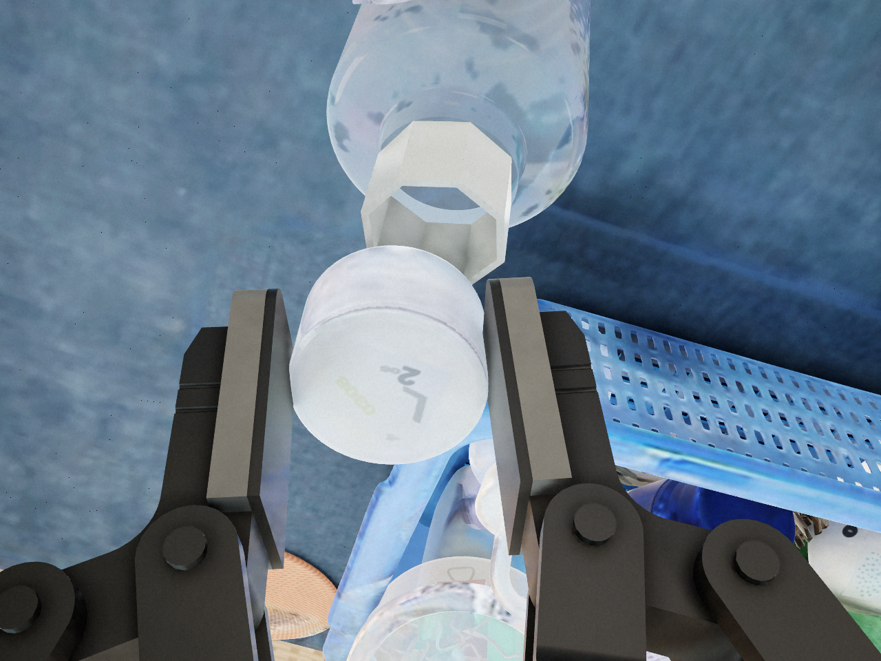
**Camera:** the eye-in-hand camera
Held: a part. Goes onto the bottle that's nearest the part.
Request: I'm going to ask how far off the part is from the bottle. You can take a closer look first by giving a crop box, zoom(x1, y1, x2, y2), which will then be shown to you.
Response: zoom(200, 90, 610, 500)
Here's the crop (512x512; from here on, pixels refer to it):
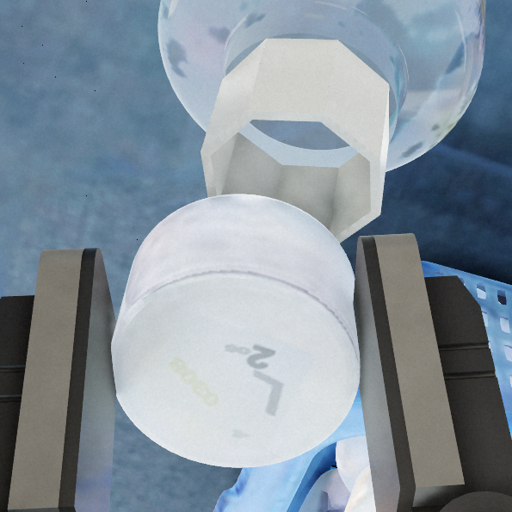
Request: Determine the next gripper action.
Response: Tilt the part's rear end 4° to the left and 14° further from the camera, pivoting on its leading end. Move the part 3.5 mm to the right and 13.0 mm nearer to the camera. Then slide it straight on.
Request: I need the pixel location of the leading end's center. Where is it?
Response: [243, 289]
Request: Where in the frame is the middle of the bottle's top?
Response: [290, 184]
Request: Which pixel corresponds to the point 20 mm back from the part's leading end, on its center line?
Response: [234, 372]
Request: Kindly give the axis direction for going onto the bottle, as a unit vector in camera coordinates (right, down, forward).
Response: [0.12, -0.72, 0.68]
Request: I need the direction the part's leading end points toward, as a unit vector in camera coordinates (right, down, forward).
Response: [0.01, -0.56, 0.83]
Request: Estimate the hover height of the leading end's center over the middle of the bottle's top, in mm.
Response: 10.1 mm
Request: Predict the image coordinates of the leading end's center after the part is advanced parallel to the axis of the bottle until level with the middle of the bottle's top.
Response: [253, 241]
